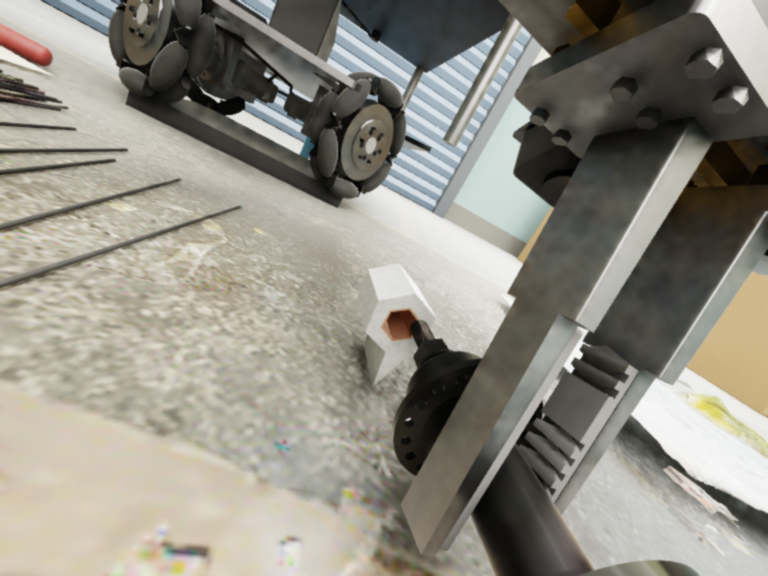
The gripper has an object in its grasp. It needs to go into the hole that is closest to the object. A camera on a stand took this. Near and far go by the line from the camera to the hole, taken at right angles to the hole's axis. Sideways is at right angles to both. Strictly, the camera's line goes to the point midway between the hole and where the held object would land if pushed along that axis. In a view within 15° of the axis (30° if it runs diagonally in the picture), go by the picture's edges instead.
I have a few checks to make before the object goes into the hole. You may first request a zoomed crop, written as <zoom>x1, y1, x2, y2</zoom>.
<zoom>350, 250, 490, 390</zoom>
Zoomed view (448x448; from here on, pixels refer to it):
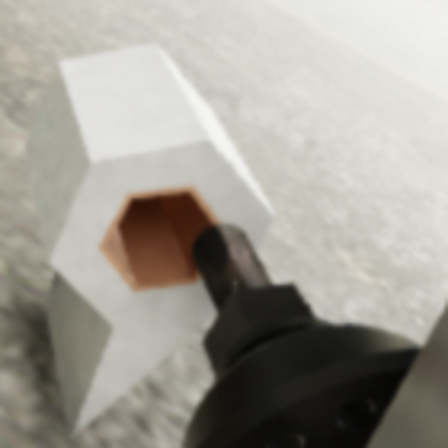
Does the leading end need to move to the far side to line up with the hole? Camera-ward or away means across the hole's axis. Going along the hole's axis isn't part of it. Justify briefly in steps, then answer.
Leading end at [218, 245], hole at [162, 239]
Gap along the axis ≈ 1.5 mm
Pushed straight in, it lands at [215, 239]
Its miss has a component of 21.3 px to the far side
Scale that way ≈ 6.48 px/mm
Offset = 21.3 / 6.48 = 3.3 mm
=> No
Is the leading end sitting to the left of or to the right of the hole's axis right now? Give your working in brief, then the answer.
Leading end at [218, 245], hole at [162, 239]
Gap along the axis ≈ 1.5 mm
Pushed straight in, it lands at [215, 239]
Its miss has a component of 48.3 px right
Scale that way ≈ 7.62 px/mm
Offset = 48.3 / 7.62 = 6.3 mm
=> Right
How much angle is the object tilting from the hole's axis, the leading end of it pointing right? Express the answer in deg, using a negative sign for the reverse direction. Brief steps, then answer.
Leading end at [218, 245]
30 mm back along its center line: [290, 388]
If it were straight, that would be at [287, 387]
The difference has a component of 2.4 px right
At about 9.46 px/mm, that's 2.4 / 9.46 = 0.3 mm
Its tail end leans asin(0.3 / 30) = 1° that way, so its leading end points left
=> -1
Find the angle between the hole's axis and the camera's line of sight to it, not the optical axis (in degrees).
32
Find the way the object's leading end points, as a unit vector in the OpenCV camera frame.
[-0.17, -0.40, 0.90]
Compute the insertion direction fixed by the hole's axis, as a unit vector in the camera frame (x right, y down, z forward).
[-0.15, -0.40, 0.90]
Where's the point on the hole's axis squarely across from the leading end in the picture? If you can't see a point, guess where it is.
[165, 245]
